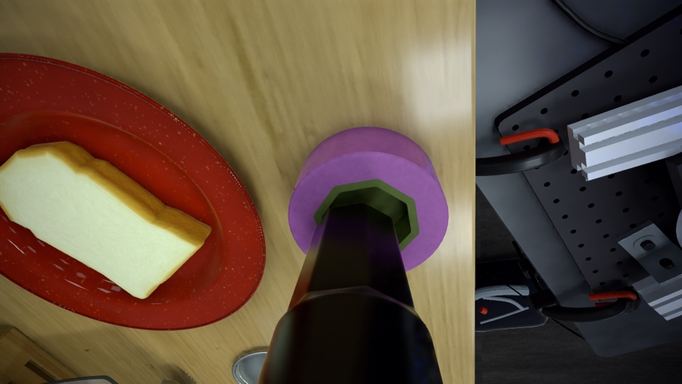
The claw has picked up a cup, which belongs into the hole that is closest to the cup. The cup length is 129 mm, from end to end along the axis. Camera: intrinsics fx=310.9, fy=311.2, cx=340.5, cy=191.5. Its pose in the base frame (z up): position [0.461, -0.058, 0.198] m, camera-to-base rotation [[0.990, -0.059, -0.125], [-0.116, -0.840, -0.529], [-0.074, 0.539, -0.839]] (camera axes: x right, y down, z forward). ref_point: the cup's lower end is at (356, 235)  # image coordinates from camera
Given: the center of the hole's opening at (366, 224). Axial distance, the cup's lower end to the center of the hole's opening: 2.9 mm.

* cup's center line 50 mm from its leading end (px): (353, 298)
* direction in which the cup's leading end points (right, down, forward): [0.07, -0.54, 0.84]
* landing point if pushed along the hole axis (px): (356, 232)
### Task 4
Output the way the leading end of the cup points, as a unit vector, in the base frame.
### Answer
[-0.01, 0.00, -1.00]
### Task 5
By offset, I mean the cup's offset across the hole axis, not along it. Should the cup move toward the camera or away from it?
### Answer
toward
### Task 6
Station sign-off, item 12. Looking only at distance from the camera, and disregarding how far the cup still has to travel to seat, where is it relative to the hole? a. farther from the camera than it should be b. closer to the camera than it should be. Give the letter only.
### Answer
a
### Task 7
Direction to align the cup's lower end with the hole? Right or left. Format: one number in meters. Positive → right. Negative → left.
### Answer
+0.0066
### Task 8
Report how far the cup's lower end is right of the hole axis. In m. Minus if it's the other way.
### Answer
-0.0066
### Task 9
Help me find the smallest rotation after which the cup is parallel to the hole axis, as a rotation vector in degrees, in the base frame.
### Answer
[0, 0, 0]
